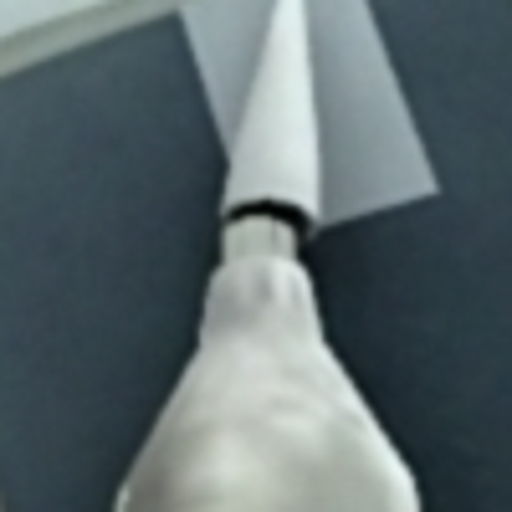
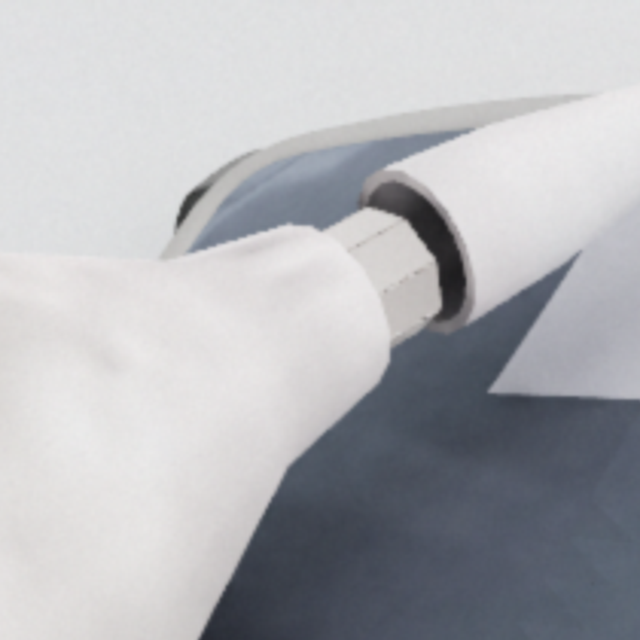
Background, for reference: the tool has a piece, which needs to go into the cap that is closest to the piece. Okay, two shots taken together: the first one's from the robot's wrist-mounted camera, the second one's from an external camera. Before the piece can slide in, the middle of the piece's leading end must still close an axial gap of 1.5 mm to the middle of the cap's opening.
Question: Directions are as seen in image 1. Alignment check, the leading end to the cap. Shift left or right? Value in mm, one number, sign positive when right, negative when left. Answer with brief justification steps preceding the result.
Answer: Leading end at (258, 237), cap at (269, 224)
Gap along the axis ≈ 1.5 mm
Pushed straight in, it lands at (258, 229)
Its miss has a component of 9.8 px left
Scale that way ≈ 6.2 px/mm
Offset = 9.8 / 6.2 = 1.6 mm
So: 1.6

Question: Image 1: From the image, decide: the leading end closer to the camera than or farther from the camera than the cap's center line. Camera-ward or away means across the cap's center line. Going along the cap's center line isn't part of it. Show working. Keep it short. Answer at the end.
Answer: Image 1: leading end at (258, 237), cap at (269, 224)
Image 2: leading end at (393, 269), cap at (415, 252)
Let g be the gap along the axis, d the offset away from image 1's camera, and s the offset to the right in image 1
s ≈ -1.6 mm
In image 1 it looks 2.1 mm out along the axis: 0.84 g + 0.54 d = 2.1
In image 2 it looks 0.5 mm across the axis (down is positive): 0.84 d + 0.55 s = 0.5
Solving: g = 1.4 mm, d = 1.6 mm
So: farther

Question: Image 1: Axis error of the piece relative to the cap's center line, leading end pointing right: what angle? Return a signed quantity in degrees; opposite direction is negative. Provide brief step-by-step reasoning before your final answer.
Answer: Leading end at (258, 237)
30 mm back along its center line: (263, 401)
If it were straight, that would be at (242, 402)
The difference has a component of 21.0 px right
At about 6.61 px/mm, that's 21.0 / 6.61 = 3.2 mm
Its rear end leans asin(3.2 / 30) = 6° that way, so its leading end points left
So: -6

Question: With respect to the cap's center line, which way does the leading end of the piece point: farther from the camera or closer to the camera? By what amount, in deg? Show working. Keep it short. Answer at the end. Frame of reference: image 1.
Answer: If it were straight, the piece would be seen about 58° from end-on
It's seen about 56° from end-on
Its rear end leans 58 - 56 = 2° closer to the camera, so its leading end points farther from the camera
So: farther, 2 degrees

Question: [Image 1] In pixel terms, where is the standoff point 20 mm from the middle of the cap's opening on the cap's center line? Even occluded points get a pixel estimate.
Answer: (259, 332)

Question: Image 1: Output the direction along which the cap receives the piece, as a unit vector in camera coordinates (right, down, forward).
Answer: [0.12, -0.86, 0.50]

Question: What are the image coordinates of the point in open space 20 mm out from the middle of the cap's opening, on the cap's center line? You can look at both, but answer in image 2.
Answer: (237, 344)

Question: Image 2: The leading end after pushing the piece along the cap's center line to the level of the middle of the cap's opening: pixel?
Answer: (406, 263)

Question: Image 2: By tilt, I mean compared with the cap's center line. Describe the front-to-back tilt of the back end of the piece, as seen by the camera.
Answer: Leaning toward the camera
